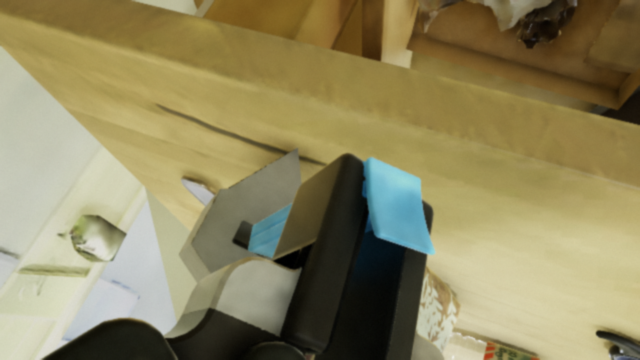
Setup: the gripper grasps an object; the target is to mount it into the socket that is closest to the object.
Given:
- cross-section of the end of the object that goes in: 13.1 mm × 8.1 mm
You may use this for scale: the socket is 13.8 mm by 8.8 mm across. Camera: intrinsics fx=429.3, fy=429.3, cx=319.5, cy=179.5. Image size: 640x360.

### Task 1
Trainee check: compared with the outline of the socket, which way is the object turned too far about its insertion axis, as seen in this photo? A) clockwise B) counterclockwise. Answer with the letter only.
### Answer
B

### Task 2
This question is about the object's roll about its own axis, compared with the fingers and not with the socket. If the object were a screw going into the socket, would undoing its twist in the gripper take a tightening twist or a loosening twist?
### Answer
It would take a tightening twist of 11 degrees.

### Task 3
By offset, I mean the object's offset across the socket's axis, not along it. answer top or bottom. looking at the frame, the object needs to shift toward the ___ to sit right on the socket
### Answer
top

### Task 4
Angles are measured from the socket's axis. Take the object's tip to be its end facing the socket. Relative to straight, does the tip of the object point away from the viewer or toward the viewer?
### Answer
toward

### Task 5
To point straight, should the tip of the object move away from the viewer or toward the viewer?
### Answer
away

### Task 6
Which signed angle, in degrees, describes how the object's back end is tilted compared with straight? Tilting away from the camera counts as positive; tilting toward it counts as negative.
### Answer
+10°

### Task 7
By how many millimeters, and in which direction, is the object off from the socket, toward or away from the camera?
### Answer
3.4 mm toward the camera

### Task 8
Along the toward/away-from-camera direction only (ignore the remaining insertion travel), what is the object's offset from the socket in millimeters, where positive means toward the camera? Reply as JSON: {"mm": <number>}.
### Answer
{"mm": 3.4}

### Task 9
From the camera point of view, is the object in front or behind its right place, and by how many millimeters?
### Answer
In front, 3.4 mm
